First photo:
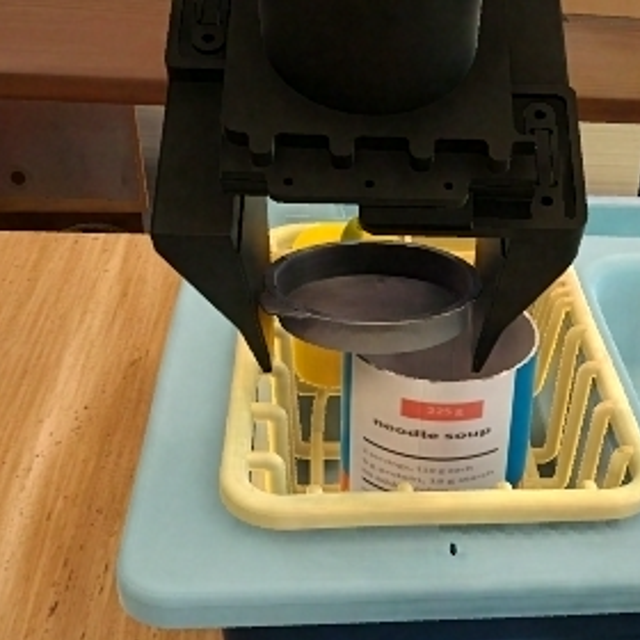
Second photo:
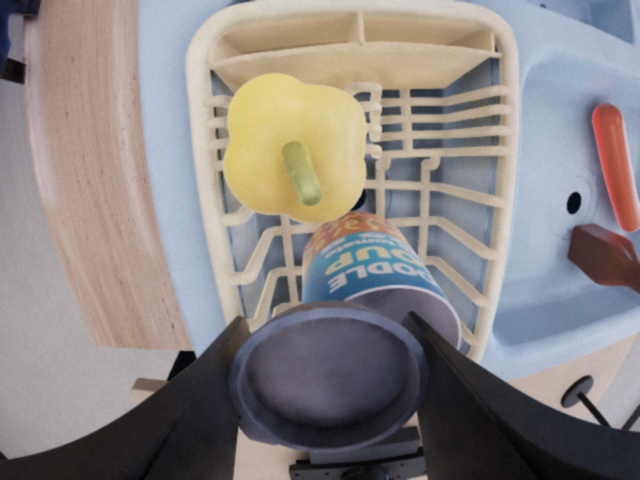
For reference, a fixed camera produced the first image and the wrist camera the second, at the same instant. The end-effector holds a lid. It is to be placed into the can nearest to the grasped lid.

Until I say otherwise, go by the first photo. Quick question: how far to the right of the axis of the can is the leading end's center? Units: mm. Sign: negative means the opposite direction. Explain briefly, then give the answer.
Leading end at (374, 312), can at (442, 330)
Gap along the axis ≈ 6.2 mm
Pushed straight in, it lands at (373, 329)
Its miss has a component of 68.6 px to the left
Scale that way ≈ 3.2 px/mm
Offset = 68.6 / 3.2 = 21.4 mm
So: -21.4

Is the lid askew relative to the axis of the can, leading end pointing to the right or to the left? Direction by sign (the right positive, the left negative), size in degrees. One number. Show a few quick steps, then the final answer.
Leading end at (374, 312)
10 mm back along its center line: (374, 282)
If it were straight, that would be at (375, 284)
The difference has a component of 0.8 px to the left
At about 3.31 px/mm, that's 0.8 / 3.31 = 0.2 mm
Its rear end leans asin(0.2 / 10) = 1° that way, so its leading end points to the right
So: 1

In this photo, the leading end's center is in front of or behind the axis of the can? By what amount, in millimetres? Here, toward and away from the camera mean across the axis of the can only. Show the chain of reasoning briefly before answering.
The first photo: leading end at (374, 312), can at (442, 330)
The second photo: leading end at (328, 372), can at (384, 355)
Let g be the gap along the axis, d the offset away from the first photo's camera, and s the offset to the right in the first photo
s ≈ -21.4 mm
In the first photo it looks 4.1 mm out along the axis: 0.86 g + 0.51 d + 0.02 s = 4.1
In the second photo it looks 0.4 mm out along the axis: 0.71 g - 0.66 d + 0.25 s = 0.4
Solving: g = 6.4 mm, d = -1.9 mm
So: In front, 1.9 mm

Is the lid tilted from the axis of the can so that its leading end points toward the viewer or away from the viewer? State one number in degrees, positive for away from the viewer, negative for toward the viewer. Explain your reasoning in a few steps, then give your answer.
If it were straight, the lid would be seen about 60° from end-on
It's seen about 66° from end-on
Its rear end leans 66 - 60 = 6° away from the viewer, so its leading end points toward the viewer
So: -6
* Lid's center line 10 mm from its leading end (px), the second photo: (329, 391)
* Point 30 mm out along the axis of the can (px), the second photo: (403, 418)
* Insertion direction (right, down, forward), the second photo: [-0.04, -0.37, 0.93]
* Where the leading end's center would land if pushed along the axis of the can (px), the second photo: (327, 361)

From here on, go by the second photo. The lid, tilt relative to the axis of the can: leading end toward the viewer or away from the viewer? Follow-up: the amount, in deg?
Away, 6°

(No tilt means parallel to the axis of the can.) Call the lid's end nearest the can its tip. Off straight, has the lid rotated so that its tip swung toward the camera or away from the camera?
Away from the camera
